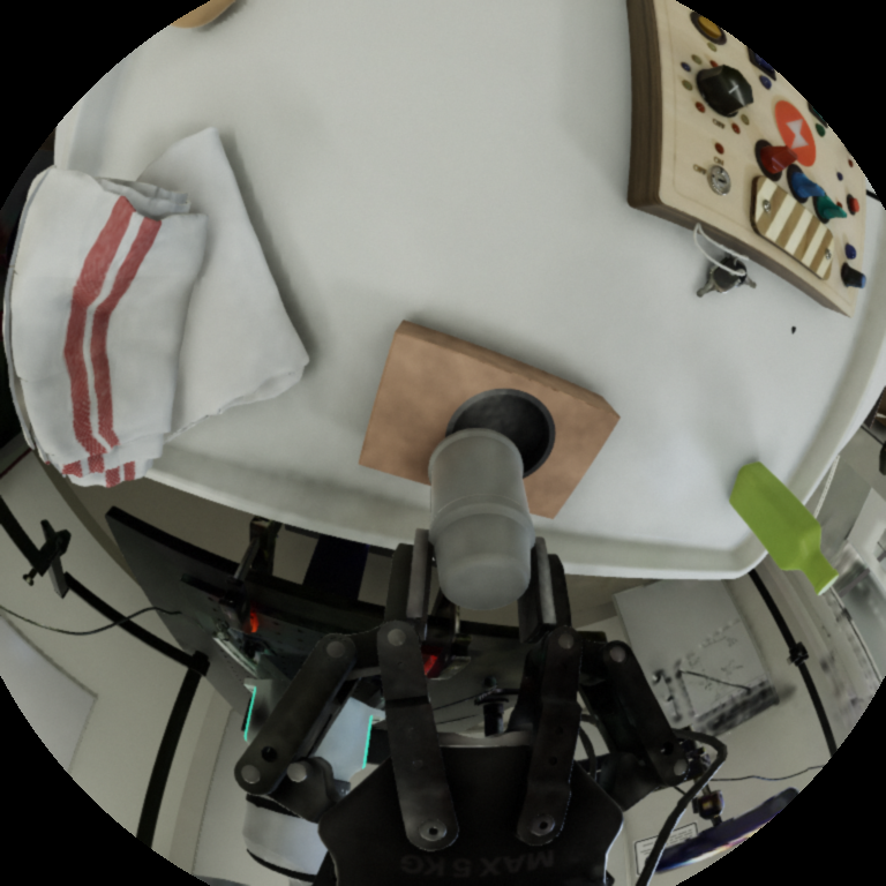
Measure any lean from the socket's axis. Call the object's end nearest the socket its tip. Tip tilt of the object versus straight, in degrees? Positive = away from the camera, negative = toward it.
+3.7°
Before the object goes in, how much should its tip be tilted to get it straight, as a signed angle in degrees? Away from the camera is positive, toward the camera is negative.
-3.7°
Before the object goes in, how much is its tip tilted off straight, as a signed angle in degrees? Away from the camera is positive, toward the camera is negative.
+3.7°
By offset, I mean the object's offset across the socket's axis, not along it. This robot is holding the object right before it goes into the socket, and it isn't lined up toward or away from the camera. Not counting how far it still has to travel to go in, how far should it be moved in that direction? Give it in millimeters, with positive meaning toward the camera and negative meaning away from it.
+8.5 mm
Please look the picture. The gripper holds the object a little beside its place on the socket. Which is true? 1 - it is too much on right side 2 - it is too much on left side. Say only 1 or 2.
2
